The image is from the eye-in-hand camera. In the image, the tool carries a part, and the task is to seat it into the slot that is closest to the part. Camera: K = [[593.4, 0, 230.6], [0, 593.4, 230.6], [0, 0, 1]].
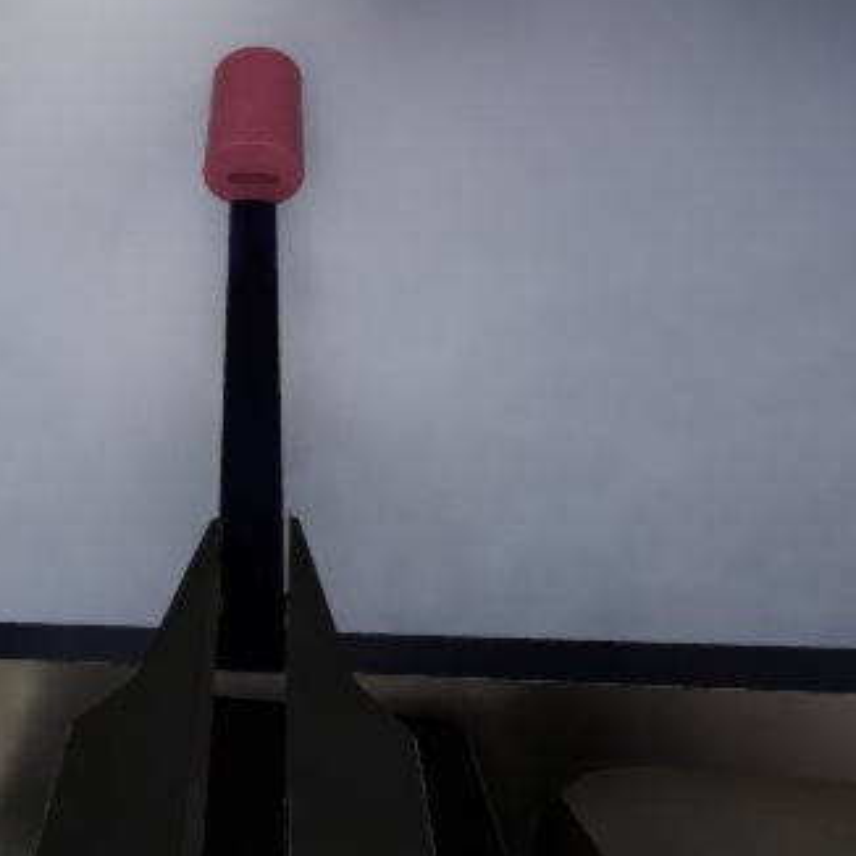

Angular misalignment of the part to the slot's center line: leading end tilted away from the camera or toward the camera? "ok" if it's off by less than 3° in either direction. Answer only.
ok
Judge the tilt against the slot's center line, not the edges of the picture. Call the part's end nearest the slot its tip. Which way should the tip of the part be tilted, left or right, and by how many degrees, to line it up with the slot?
Right, 2 degrees
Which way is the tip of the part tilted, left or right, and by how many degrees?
Left, 2 degrees
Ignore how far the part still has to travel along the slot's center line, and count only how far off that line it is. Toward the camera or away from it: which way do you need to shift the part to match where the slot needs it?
Toward
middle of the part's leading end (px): (253, 202)
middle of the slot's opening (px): (253, 178)
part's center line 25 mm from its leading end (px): (253, 301)
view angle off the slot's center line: 50°
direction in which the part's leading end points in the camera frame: [0.02, -0.81, 0.58]
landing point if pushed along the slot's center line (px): (253, 186)
